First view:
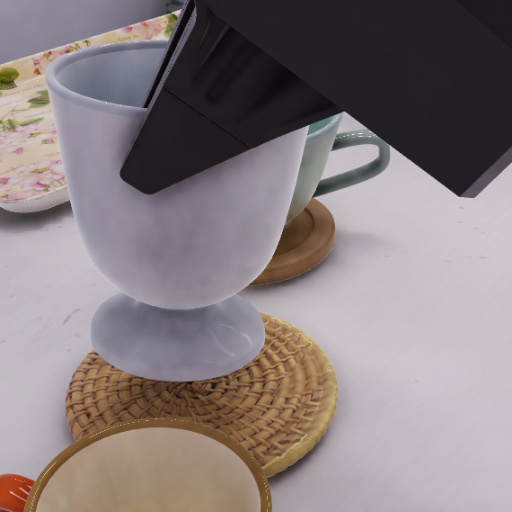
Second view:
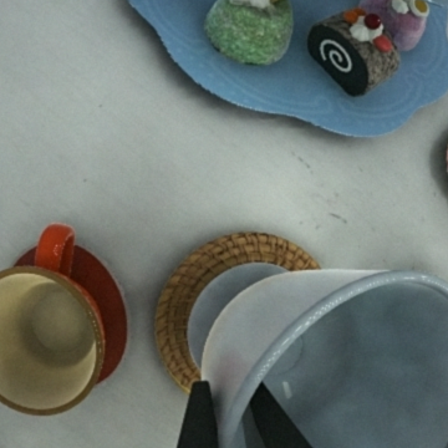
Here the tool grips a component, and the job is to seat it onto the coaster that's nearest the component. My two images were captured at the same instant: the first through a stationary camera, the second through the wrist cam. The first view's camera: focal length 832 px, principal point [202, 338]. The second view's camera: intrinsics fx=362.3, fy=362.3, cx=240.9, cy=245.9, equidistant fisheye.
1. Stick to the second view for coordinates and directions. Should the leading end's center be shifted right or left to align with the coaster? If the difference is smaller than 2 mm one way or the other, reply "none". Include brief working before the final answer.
Leading end at [255, 330], coaster at [253, 328]
Gap along the axis ≈ 31.4 mm
Pushed straight on, it lands at [240, 318]
Its miss has a component of 12.2 px left
Scale that way ≈ 1.72 px/mm
Offset = 12.2 / 1.72 = 7.1 mm
=> Right
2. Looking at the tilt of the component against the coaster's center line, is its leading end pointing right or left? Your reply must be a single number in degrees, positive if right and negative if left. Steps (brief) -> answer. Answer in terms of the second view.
Leading end at [255, 330]
50 mm back along its center line: [303, 370]
If it were straight, that would be at [291, 359]
The difference has a component of 12.0 px right
At about 2.65 px/mm, that's 12.0 / 2.65 = 4.5 mm
Its rear end leans asin(4.5 / 50) = 5° that way, so its leading end points left
=> -5
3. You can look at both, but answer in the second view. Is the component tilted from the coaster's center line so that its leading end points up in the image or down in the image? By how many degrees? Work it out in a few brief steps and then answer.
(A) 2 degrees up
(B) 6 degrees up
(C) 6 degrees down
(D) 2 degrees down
Leading end at [255, 330]
50 mm back along its center line: [303, 370]
If it were straight, that would be at [291, 359]
The difference has a component of 13.1 px down in the image
At about 2.66 px/mm, that's 13.1 / 2.66 = 4.9 mm
Its rear end leans asin(4.9 / 50) = 6° that way, so its leading end points up in the image
=> B
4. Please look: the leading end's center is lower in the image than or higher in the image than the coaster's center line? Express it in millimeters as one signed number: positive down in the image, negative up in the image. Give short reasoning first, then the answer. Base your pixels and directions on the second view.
Leading end at [255, 330], coaster at [253, 328]
Gap along the axis ≈ 31.4 mm
Pushed straight on, it lands at [240, 318]
Its miss has a component of 10.3 px up in the image
Scale that way ≈ 1.73 px/mm
Offset = 10.3 / 1.73 = 6.0 mm
=> -6.0
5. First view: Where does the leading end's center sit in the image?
[177, 330]
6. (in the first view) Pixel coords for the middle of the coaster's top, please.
[200, 382]
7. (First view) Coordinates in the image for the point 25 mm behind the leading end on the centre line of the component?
[178, 271]
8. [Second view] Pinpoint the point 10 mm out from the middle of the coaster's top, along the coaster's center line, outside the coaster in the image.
[257, 332]
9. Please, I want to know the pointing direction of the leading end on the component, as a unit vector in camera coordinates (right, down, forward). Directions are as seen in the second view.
[-0.31, -0.08, 0.95]
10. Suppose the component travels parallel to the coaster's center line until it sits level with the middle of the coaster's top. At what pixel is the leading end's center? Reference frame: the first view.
[184, 394]
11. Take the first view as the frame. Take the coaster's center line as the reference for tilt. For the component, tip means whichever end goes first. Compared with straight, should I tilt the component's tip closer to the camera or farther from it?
Farther from the camera.
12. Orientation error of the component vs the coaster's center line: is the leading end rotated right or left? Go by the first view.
Left
